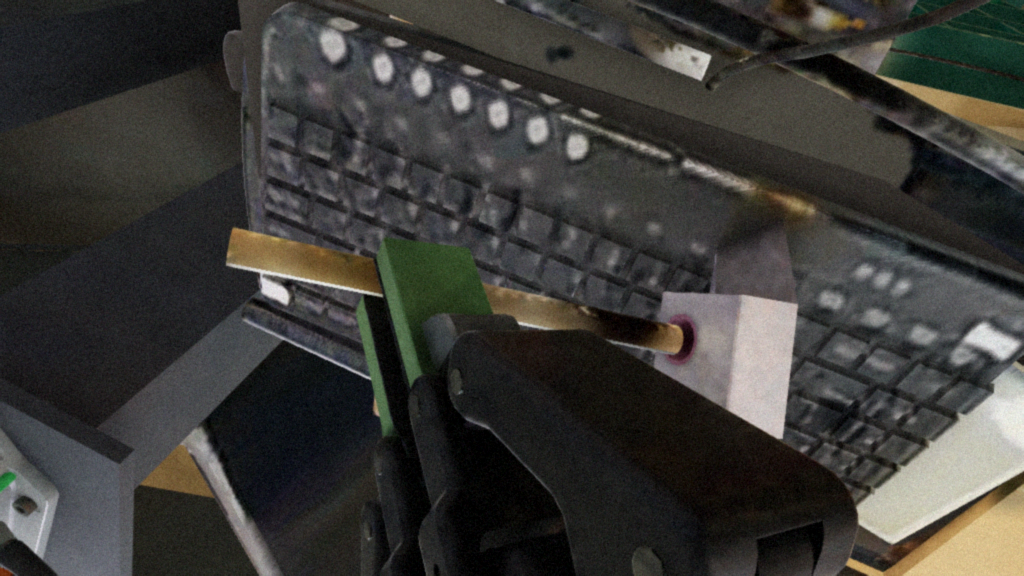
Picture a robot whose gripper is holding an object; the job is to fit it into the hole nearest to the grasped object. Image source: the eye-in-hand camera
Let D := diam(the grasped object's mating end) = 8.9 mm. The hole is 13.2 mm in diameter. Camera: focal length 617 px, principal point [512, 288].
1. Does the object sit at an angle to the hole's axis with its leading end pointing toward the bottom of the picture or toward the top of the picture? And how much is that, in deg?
down, 4°

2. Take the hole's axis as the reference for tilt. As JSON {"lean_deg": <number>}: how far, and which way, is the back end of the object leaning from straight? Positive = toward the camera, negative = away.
{"lean_deg": -3}

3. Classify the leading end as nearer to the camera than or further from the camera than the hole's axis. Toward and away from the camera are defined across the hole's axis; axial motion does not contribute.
nearer

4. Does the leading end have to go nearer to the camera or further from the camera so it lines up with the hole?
further

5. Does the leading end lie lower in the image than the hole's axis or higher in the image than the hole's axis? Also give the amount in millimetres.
0 mm

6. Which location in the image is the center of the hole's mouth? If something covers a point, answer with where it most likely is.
[679, 339]

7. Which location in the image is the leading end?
[674, 340]

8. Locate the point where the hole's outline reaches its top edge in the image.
[681, 317]

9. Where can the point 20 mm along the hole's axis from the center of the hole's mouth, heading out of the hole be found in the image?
[625, 332]

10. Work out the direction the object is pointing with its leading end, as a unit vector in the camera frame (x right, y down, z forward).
[0.91, 0.20, 0.36]

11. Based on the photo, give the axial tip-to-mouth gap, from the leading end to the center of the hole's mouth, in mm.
4 mm

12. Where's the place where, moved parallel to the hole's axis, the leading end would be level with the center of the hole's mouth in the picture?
[685, 341]

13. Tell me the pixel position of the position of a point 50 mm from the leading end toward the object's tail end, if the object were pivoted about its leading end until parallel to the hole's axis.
[526, 321]

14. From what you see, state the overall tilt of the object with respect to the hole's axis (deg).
5°
